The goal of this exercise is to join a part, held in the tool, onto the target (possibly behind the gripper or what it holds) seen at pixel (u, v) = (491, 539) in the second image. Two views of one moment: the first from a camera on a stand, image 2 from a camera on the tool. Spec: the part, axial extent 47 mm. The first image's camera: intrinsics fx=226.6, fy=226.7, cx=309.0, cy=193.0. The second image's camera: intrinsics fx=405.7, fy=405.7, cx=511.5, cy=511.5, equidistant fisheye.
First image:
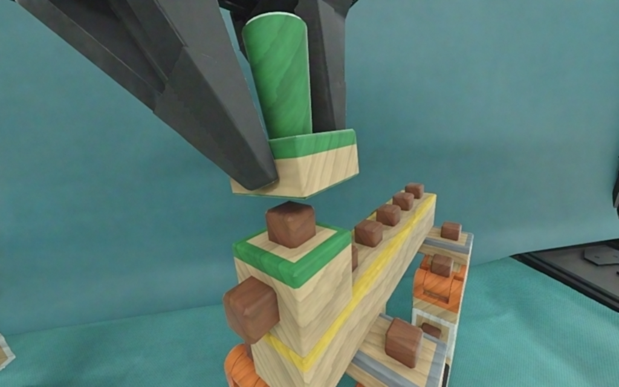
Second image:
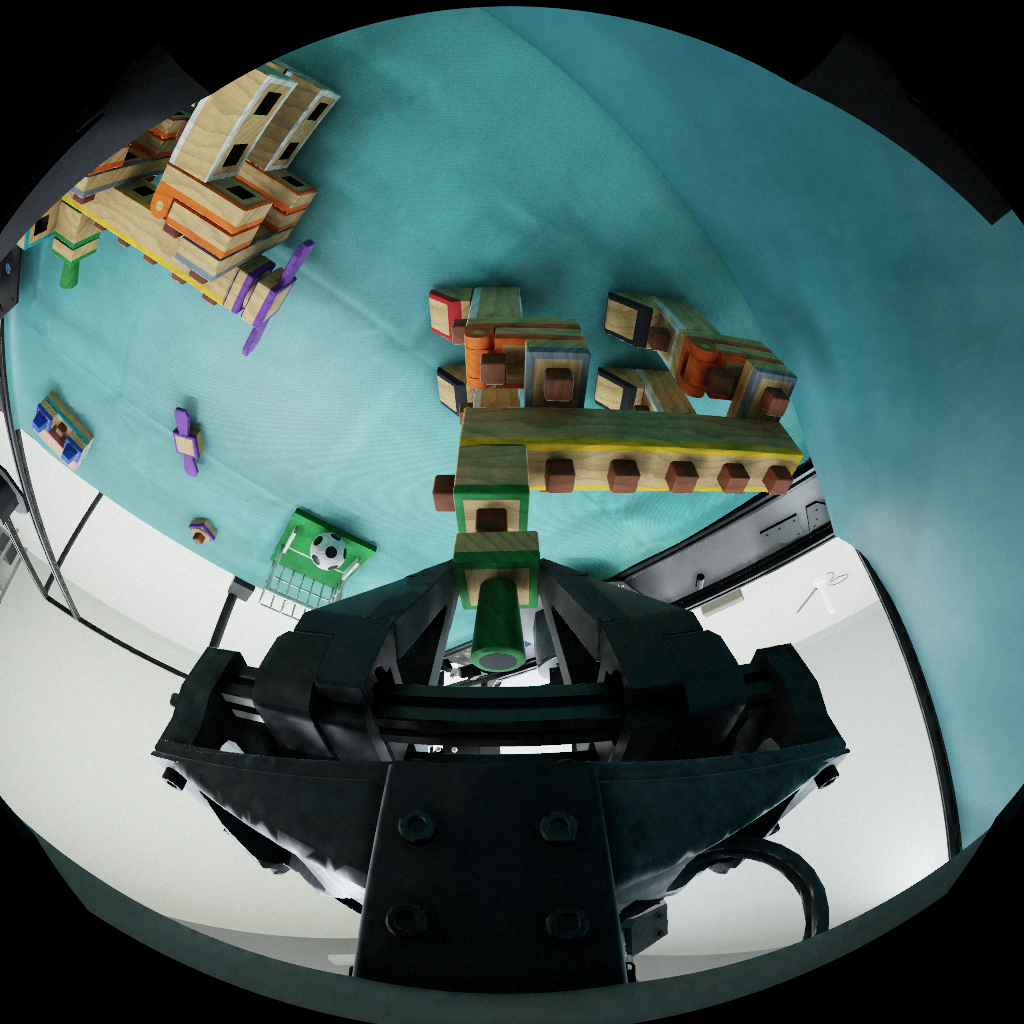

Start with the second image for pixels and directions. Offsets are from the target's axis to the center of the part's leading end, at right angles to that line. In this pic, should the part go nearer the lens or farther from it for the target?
Nearer

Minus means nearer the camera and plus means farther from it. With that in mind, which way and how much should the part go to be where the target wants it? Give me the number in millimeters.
-2 mm

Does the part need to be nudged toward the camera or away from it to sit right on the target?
Toward it

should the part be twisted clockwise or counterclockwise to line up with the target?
clockwise

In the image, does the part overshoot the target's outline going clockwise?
No.

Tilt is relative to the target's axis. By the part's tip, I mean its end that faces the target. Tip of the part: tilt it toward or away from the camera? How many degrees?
Toward, 5°

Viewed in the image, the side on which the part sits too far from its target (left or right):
Right

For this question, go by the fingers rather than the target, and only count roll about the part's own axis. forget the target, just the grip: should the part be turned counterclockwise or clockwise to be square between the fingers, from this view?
clockwise
